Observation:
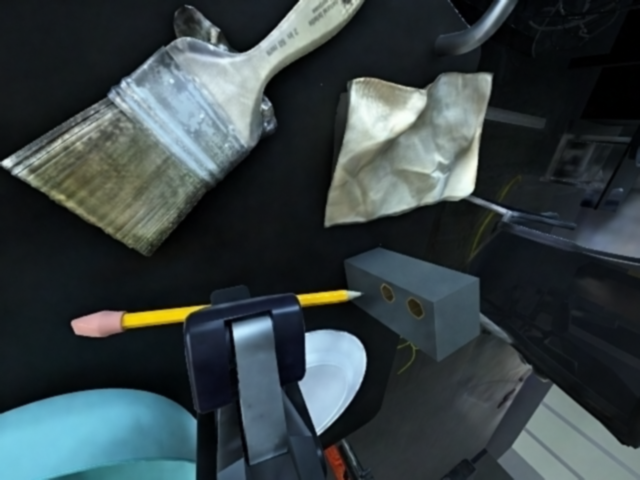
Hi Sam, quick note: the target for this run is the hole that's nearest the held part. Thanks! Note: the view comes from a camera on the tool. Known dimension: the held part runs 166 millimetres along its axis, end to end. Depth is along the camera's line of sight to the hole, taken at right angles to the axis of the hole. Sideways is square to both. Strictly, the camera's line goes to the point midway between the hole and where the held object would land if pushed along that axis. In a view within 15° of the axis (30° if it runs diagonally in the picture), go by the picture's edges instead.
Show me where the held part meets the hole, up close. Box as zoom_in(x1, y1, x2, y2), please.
zoom_in(320, 250, 420, 350)
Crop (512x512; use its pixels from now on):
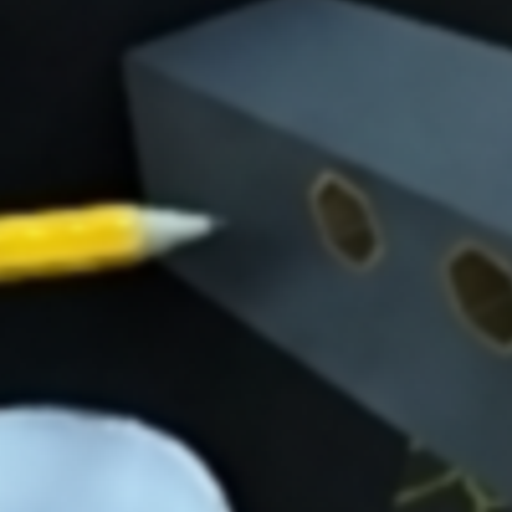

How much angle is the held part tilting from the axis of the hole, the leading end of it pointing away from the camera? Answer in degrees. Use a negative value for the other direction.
-2

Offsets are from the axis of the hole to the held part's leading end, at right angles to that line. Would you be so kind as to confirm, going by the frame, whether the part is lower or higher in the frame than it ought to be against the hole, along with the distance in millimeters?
Higher, 6.5 mm

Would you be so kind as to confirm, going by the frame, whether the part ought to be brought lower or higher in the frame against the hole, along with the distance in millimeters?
Lower, 6.5 mm
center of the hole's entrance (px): [345, 222]
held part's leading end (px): [225, 223]
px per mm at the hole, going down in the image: 7.4
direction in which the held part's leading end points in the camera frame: [0.96, -0.05, 0.27]
